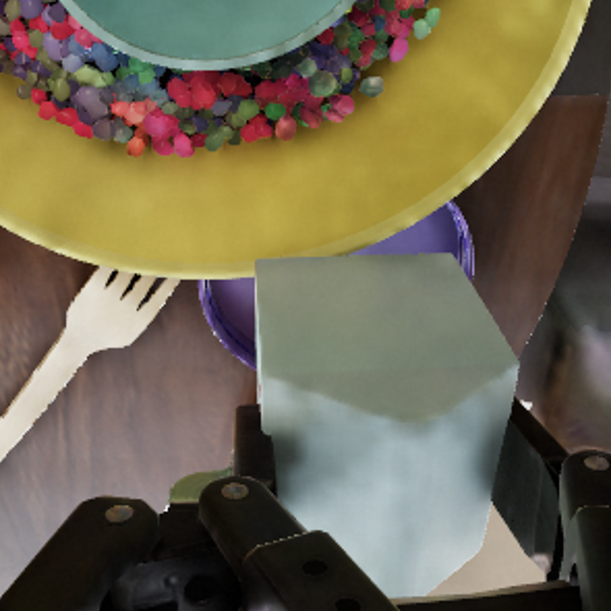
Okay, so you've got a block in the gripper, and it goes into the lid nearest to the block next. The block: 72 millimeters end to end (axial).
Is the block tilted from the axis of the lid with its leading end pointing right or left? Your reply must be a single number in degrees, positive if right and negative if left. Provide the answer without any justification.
-2

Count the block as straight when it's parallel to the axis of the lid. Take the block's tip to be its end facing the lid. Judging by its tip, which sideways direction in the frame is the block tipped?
Left

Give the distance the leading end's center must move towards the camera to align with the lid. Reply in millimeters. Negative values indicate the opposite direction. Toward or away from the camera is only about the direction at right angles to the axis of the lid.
-16.6

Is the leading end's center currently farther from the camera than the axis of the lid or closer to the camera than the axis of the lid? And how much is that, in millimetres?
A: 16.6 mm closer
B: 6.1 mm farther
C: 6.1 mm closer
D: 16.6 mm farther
A

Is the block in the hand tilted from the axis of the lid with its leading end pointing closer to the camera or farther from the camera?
farther

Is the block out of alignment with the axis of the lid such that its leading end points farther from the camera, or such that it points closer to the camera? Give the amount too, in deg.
farther, 7 degrees

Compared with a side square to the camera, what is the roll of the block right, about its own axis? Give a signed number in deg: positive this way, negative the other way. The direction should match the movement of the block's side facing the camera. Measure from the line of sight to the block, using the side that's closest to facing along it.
16

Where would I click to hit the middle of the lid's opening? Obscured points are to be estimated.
(338, 282)

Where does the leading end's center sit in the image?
(351, 342)

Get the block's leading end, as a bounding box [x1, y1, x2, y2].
[254, 251, 452, 424]

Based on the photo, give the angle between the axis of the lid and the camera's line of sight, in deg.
34 degrees

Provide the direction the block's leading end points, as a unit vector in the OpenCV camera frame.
[-0.04, -0.49, 0.87]

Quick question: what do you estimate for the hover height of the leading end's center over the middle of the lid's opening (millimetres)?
54.5 mm

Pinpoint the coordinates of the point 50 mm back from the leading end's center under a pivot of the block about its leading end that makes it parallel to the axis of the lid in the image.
(378, 482)

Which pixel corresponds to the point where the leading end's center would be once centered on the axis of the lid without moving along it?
(360, 388)

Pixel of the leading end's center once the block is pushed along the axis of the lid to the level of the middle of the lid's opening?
(330, 240)
